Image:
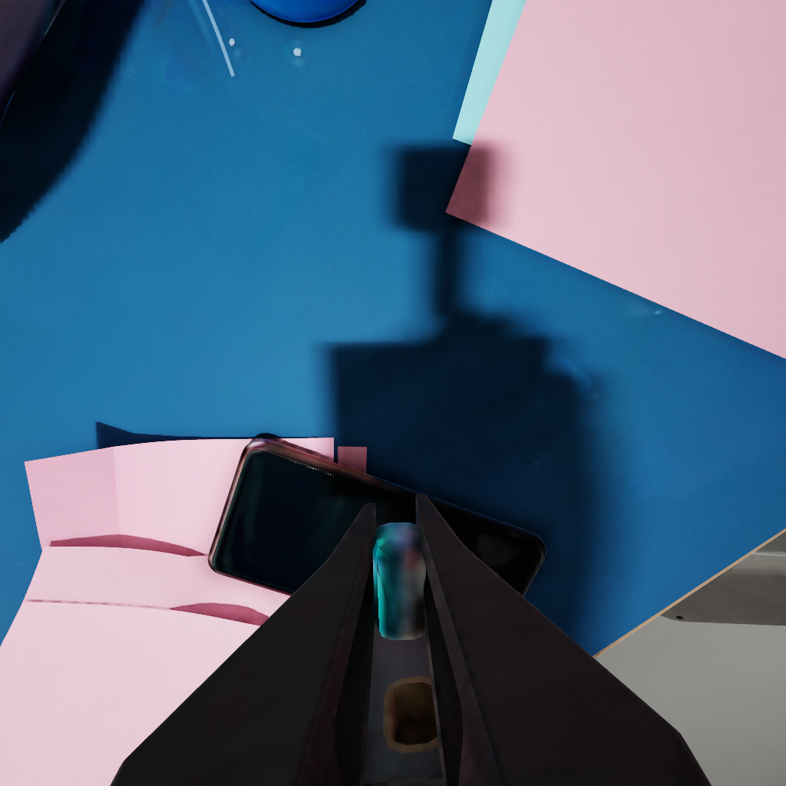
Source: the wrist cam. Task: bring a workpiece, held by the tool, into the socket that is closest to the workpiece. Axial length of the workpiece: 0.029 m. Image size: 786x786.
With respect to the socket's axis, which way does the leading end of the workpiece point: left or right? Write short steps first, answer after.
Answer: Leading end at (401, 625)
20 mm back along its center line: (399, 558)
If it were straight, that would be at (392, 565)
The difference has a component of 8.0 px right
At about 3.61 px/mm, that's 8.0 / 3.61 = 2.2 mm
Its rear end leans asin(2.2 / 20) = 6° that way, so its leading end points left
So: left
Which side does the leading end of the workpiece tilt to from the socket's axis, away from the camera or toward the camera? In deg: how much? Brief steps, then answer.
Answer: Leading end at (401, 625)
20 mm back along its center line: (399, 558)
If it were straight, that would be at (392, 565)
The difference has a component of 5.9 px away from the camera
At about 2.51 px/mm, that's 5.9 / 2.51 = 2.4 mm
Its rear end leans asin(2.4 / 20) = 7° that way, so its leading end points toward the camera
So: toward, 7 degrees
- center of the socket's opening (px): (413, 711)
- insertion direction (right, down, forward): [0.13, 0.97, 0.21]
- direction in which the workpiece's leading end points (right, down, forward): [0.03, 1.00, 0.08]
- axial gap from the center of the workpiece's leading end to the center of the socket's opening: 32.0 mm
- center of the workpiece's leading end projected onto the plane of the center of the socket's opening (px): (414, 711)
